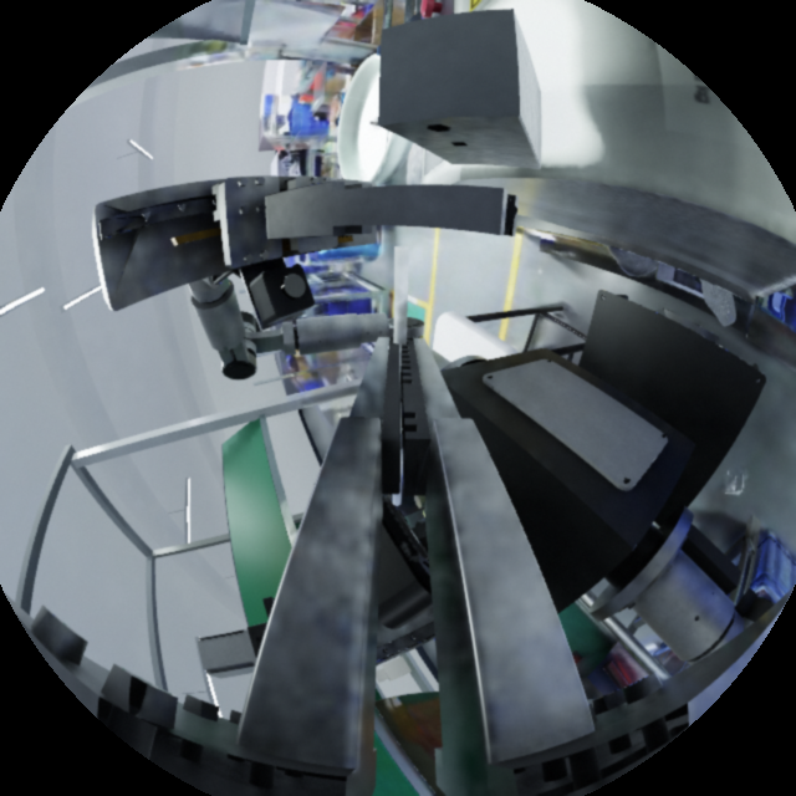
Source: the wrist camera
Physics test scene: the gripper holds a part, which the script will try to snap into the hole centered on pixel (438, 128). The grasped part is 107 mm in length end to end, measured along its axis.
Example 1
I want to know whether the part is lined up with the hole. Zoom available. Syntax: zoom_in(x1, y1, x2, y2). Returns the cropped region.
zoom_in(190, 0, 540, 350)
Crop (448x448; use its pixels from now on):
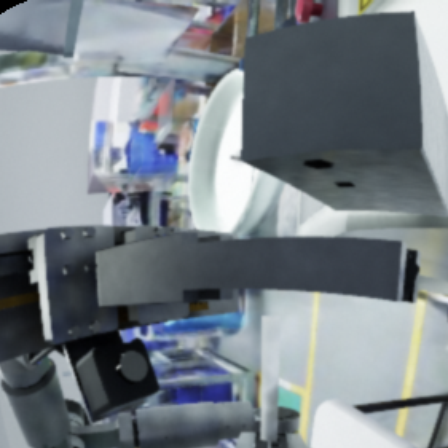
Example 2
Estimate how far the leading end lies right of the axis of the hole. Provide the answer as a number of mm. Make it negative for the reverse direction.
-9
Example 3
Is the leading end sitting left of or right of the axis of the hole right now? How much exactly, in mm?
9 mm left
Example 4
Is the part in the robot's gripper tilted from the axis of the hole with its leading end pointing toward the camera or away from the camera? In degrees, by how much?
2.3° toward
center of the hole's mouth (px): (318,164)
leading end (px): (271,316)
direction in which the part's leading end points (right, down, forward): [0.01, -0.83, -0.56]
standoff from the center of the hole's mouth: 35 mm
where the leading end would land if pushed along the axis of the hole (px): (274,161)
